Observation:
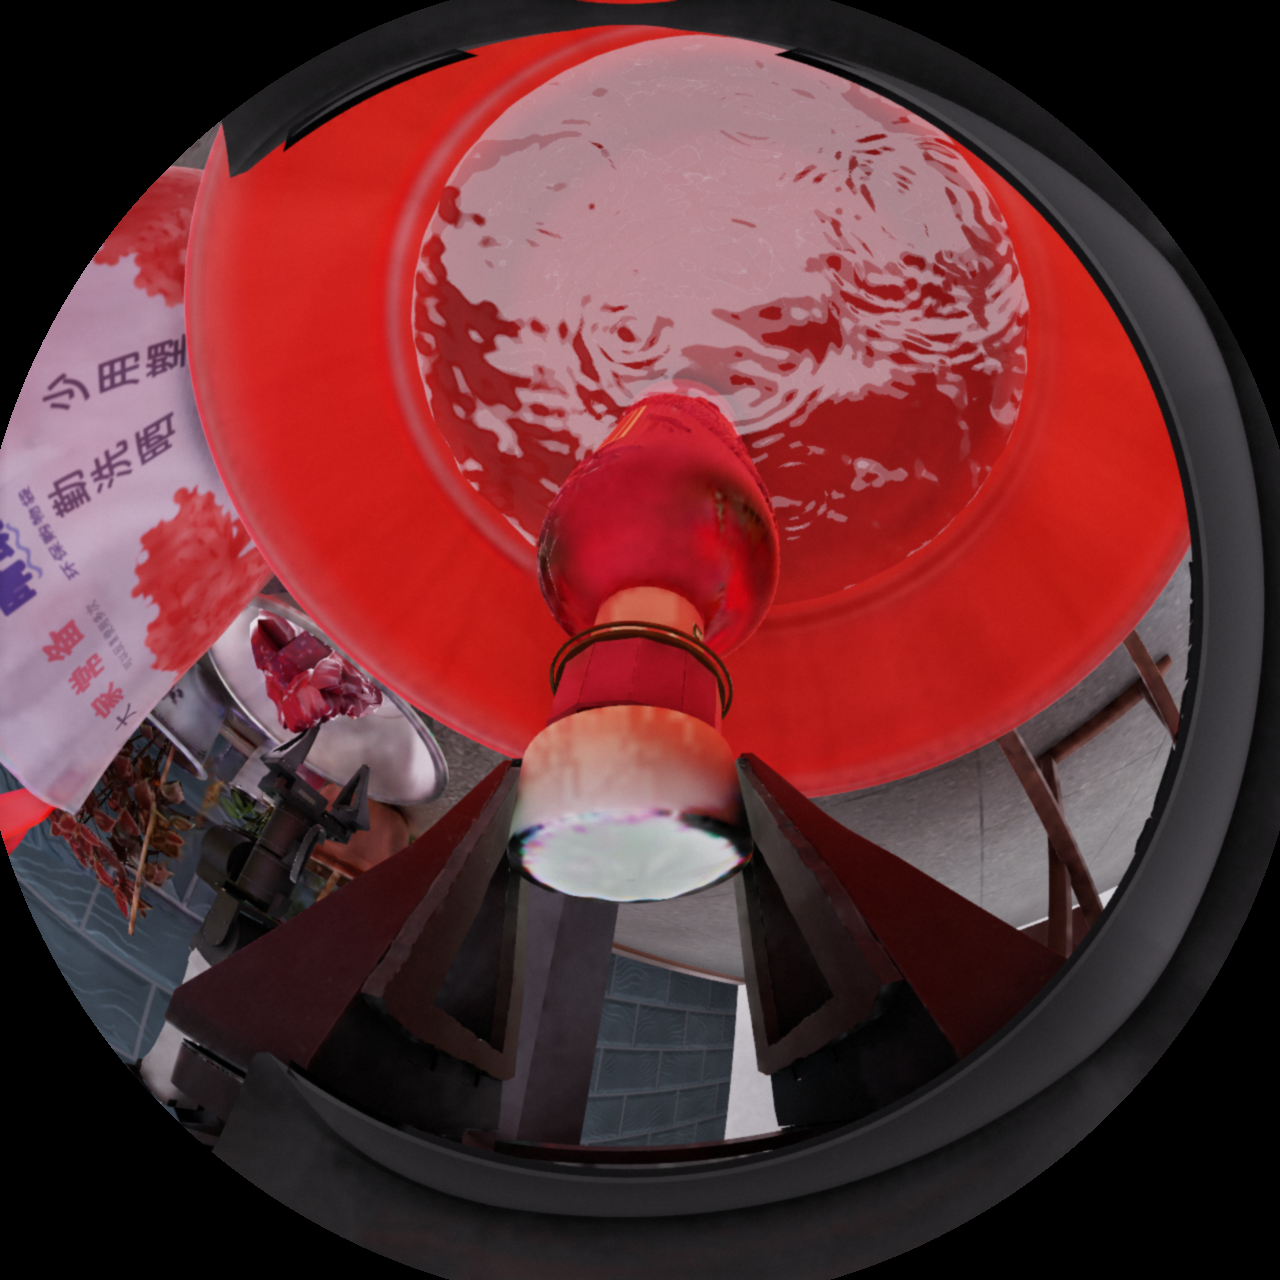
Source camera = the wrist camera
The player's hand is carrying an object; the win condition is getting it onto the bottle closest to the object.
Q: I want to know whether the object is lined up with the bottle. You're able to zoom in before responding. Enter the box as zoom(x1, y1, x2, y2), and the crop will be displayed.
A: zoom(390, 600, 770, 980)
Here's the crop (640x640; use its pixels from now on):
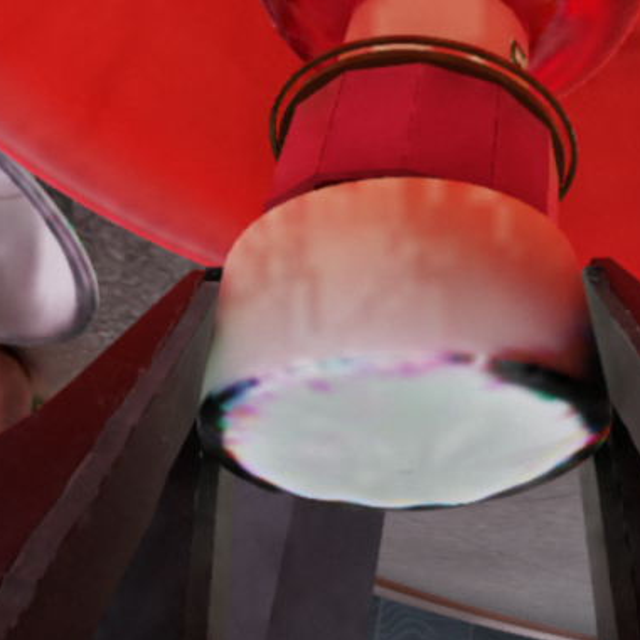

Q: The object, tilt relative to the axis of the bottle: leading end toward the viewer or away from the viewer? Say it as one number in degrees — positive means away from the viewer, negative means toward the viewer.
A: 4

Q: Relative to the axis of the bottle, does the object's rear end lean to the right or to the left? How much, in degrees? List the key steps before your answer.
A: Leading end at [401, 292]
20 mm back along its center line: [404, 434]
If it were straight, that would be at [378, 436]
The difference has a component of 25.4 px to the right
At about 8.79 px/mm, that's 25.4 / 8.79 = 2.9 mm
Its rear end leans asin(2.9 / 20) = 8° that way, so its leading end points to the left
Final answer: Right, 8 degrees

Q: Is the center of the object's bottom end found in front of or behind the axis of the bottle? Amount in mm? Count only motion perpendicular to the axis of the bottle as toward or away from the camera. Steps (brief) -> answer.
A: Leading end at [401, 292], bottle at [404, 267]
Gap along the axis ≈ 4.1 mm
Pushed straight on, it lands at [405, 266]
Its miss has a component of 1.3 px toward the viewer
Scale that way ≈ 4.06 px/mm
Offset = 1.3 / 4.06 = 0.3 mm
Final answer: In front, 0.3 mm
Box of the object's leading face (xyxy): [223, 173, 578, 374]
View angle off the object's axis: 56 degrees
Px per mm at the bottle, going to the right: 7.6
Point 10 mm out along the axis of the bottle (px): [393, 333]
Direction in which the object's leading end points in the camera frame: [-0.03, -0.64, 0.77]
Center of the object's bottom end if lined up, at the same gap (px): [399, 293]
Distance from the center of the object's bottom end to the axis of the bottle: 0.4 mm
